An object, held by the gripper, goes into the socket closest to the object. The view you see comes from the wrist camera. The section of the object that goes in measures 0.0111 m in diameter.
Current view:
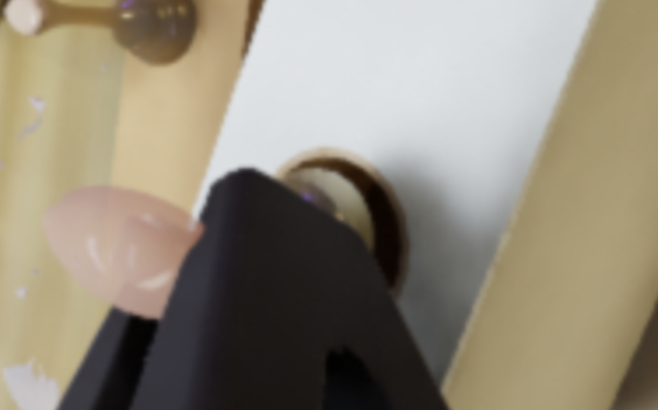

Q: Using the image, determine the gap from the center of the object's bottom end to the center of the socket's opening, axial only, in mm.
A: 6
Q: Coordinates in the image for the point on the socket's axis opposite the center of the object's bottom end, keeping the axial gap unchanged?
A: (283, 248)
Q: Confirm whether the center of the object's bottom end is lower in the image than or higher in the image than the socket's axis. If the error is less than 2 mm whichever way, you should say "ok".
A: ok
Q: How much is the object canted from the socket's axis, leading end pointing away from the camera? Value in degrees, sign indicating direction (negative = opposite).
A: 4
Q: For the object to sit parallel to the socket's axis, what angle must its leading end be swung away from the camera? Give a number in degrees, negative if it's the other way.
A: -4
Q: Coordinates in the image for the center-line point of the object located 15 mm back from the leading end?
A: (211, 246)
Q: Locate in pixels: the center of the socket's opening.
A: (328, 243)
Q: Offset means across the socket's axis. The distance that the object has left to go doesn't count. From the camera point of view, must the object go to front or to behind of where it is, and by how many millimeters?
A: To behind, 4 mm
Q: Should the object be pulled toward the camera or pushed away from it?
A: pushed
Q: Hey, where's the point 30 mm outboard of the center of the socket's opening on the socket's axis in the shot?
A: (87, 271)
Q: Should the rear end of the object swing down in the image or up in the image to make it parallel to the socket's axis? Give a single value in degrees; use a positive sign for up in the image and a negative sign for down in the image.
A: 0
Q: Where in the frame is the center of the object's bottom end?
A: (319, 235)
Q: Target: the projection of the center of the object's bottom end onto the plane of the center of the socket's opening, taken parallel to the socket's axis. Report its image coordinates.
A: (363, 230)
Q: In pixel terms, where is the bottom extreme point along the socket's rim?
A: (338, 332)
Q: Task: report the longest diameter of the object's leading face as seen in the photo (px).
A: 133
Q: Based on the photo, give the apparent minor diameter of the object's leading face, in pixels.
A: 110
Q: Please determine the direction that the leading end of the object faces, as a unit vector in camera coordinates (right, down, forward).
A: [0.60, 0.02, 0.80]
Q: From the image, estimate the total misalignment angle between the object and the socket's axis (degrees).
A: 4
